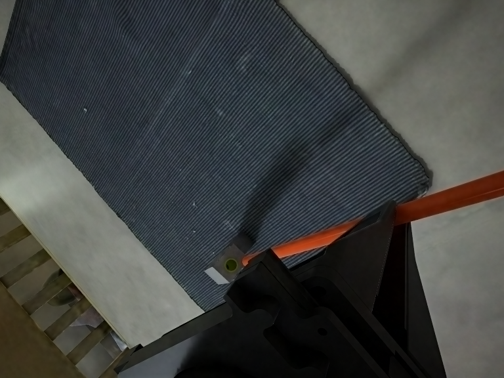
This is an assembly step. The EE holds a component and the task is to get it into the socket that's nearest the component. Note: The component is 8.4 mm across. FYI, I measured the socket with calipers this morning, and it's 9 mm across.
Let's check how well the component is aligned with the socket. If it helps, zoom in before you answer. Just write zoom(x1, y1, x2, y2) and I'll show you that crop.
zoom(180, 210, 280, 310)
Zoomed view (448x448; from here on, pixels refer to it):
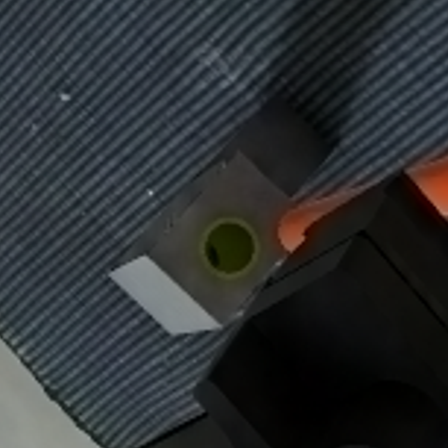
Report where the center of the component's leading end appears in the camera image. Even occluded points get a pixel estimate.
(299, 232)
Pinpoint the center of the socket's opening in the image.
(229, 247)
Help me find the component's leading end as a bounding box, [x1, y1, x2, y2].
[278, 208, 320, 255]
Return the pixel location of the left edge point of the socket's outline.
(205, 247)
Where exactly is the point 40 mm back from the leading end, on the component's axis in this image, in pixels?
(408, 198)
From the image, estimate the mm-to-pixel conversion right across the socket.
5.4
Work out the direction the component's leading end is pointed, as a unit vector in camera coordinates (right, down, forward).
[-0.45, 0.29, 0.84]
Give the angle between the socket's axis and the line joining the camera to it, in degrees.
10.8 degrees
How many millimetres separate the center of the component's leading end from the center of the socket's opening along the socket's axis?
Unclear when looking along the axis: about 0 to 16 mm. A look from the side would help.
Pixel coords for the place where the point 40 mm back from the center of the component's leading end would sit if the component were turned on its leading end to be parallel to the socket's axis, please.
(354, 212)
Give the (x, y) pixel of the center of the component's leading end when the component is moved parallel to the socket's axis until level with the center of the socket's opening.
(289, 235)
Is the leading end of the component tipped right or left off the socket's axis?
Left
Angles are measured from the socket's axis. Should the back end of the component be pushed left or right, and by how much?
Left, 13.5°
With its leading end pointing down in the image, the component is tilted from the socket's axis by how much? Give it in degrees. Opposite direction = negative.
3.6
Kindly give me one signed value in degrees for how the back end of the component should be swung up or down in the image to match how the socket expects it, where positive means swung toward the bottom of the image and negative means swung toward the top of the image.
+3.6°
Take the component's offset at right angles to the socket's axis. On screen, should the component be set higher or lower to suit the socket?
lower
